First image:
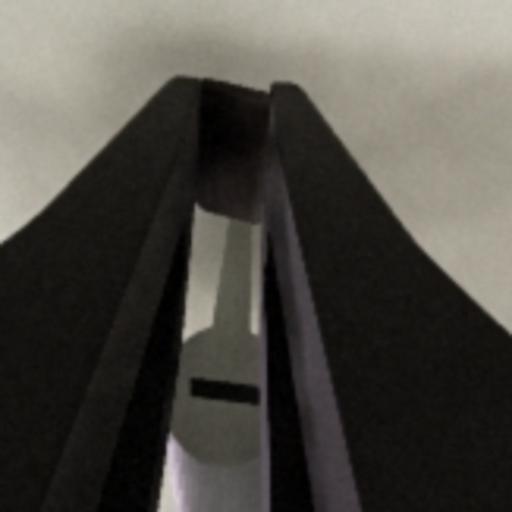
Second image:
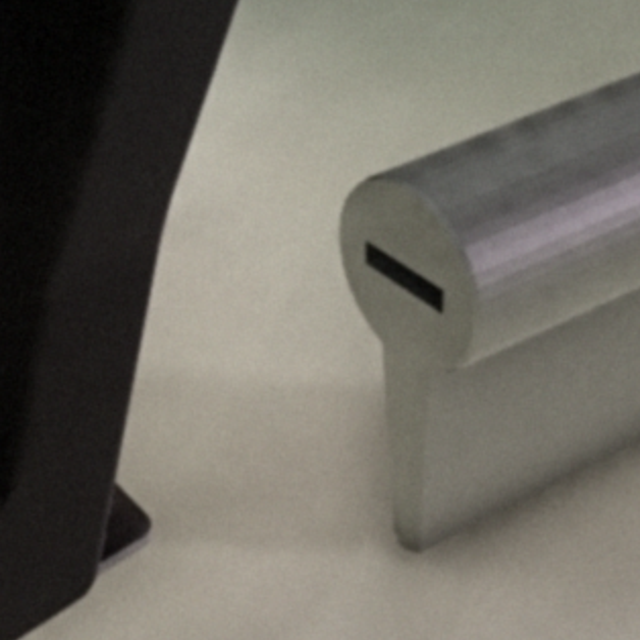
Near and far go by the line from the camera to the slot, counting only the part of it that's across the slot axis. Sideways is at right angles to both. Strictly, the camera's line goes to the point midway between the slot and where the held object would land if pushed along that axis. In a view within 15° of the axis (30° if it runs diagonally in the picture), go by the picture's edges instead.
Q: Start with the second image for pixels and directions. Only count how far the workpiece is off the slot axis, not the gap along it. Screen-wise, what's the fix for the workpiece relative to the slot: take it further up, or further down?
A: Take it further up on the screen.
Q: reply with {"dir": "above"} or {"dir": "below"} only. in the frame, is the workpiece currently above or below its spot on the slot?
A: {"dir": "below"}
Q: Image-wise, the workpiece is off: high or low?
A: Low
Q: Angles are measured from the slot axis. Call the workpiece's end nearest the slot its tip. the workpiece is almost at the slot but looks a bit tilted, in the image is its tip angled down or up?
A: its tip is angled up.
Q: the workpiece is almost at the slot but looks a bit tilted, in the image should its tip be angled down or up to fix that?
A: its tip should be angled down.
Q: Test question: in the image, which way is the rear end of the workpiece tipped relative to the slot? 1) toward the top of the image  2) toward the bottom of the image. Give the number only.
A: 2
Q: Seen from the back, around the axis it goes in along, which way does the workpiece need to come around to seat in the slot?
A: Counterclockwise
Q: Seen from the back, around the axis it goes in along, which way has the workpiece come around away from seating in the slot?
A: Clockwise
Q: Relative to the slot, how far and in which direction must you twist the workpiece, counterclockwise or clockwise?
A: Twist it 13° counterclockwise.
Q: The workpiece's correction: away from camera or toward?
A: Toward the camera.
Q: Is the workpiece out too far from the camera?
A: Yes
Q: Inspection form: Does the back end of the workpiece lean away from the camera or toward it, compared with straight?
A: The back end leans 5° away from the camera.
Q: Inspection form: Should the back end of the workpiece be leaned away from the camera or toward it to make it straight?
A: The back end should be leaned 5° toward the camera.
